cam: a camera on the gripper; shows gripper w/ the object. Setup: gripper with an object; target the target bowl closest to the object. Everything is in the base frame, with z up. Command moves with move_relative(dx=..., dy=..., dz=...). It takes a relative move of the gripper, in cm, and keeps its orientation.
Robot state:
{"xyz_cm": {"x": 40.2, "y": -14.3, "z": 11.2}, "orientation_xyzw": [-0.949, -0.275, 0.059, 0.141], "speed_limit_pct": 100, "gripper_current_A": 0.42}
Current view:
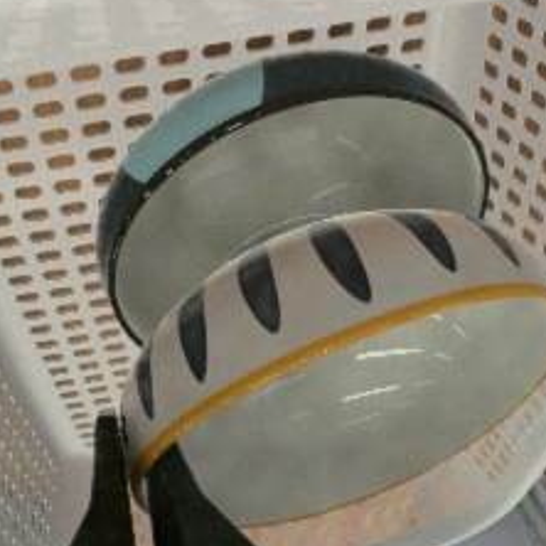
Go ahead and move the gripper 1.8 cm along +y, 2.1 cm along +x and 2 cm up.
move_relative(dx=2.1, dy=1.8, dz=2.0)
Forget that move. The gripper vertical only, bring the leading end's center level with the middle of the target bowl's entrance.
move_relative(dx=0.0, dy=0.0, dz=-0.3)
